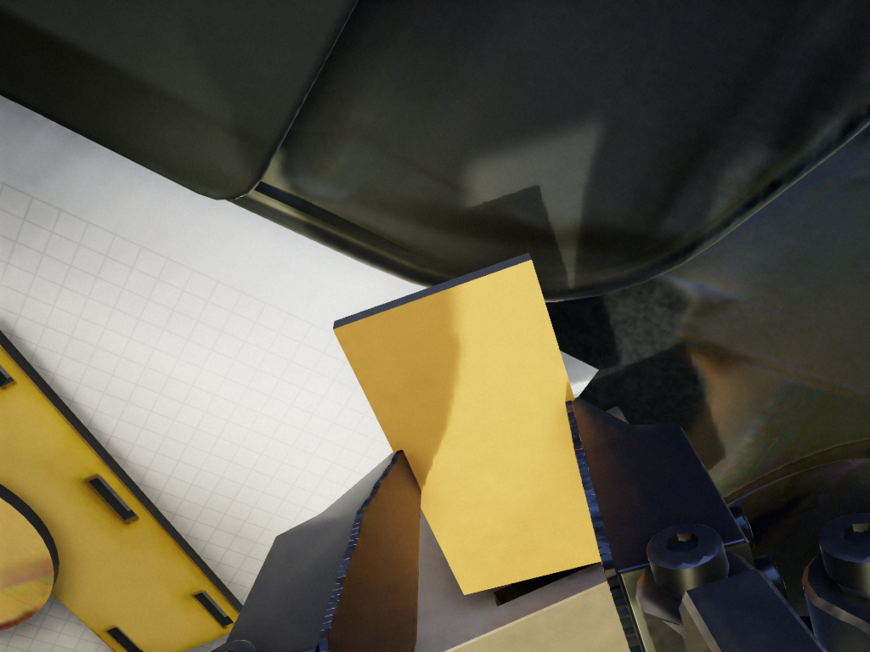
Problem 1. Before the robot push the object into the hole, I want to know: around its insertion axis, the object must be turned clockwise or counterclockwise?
Counterclockwise

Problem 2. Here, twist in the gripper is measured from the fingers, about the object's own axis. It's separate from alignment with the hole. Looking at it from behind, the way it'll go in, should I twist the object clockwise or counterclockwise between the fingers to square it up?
clockwise

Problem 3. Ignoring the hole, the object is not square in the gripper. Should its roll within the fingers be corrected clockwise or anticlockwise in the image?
Clockwise

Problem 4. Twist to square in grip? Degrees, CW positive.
+2°

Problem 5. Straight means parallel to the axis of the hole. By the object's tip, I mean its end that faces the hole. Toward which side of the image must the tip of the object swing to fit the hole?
Right

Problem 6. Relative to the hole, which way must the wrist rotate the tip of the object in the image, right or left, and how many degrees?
Right, 7 degrees

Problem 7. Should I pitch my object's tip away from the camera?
Yes.

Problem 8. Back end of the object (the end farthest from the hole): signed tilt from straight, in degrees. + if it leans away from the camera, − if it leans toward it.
3°

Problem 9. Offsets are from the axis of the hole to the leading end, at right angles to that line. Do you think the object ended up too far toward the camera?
Yes

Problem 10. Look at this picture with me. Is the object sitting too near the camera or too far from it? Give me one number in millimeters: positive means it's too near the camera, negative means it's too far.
+1.3 mm

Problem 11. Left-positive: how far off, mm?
4.9 mm
